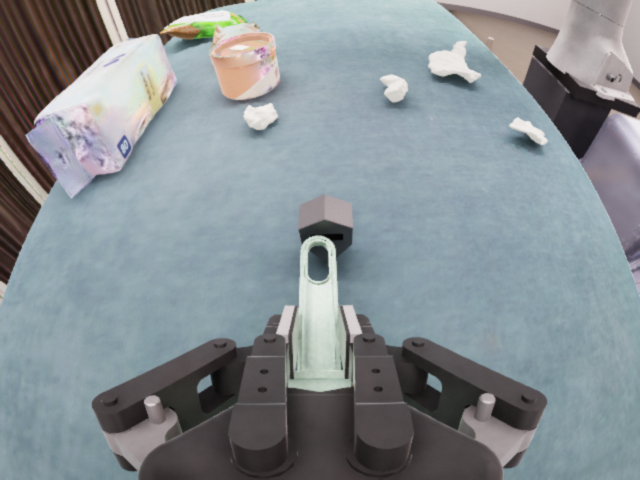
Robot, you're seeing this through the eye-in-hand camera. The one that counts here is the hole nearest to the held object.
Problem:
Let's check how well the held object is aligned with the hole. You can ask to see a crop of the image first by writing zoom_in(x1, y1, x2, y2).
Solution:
zoom_in(210, 170, 390, 350)
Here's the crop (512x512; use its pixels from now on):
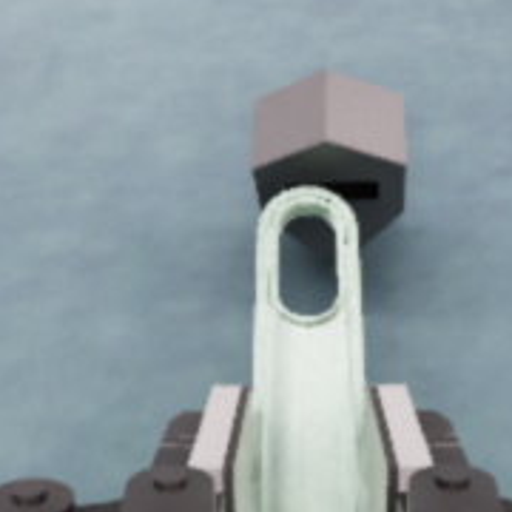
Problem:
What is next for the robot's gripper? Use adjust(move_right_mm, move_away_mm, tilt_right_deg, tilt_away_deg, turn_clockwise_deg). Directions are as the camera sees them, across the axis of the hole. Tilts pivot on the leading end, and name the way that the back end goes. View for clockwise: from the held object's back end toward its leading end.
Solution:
adjust(5.0, 5.7, -1, -4, -4)
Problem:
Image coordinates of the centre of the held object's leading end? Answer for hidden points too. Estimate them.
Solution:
(307,192)
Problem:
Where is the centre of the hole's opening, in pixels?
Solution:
(330,191)
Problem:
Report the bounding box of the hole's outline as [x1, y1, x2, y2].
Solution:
[281, 180, 378, 202]
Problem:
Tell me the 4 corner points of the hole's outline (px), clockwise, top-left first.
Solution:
(281,183), (378,180), (378,199), (284,202)
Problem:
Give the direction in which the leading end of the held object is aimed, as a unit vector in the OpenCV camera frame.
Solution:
[-0.01, -0.88, 0.48]
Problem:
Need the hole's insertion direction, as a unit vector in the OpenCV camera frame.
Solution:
[0.01, -0.84, 0.54]
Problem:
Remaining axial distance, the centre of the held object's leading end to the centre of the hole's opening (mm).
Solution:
3.9 mm
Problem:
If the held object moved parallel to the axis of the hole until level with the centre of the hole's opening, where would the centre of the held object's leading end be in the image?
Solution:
(307,177)
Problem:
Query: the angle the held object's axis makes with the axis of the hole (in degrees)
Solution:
4
